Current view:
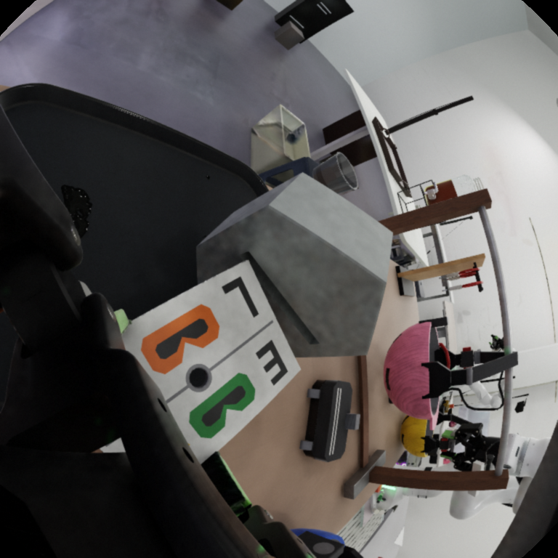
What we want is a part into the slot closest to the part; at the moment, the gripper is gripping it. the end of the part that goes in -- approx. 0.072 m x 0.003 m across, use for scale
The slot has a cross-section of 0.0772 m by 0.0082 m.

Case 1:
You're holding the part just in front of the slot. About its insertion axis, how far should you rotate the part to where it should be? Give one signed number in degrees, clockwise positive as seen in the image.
+2°
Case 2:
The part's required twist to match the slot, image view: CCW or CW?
CW
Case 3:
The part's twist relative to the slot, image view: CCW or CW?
CCW
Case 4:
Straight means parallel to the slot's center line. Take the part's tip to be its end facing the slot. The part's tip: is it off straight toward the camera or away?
Away, by 7°.
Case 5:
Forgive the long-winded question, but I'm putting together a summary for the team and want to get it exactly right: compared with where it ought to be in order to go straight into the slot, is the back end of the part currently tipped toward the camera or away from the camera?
Toward
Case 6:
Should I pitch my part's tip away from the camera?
No.
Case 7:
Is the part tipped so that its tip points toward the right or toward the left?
Its tip points toward the right.
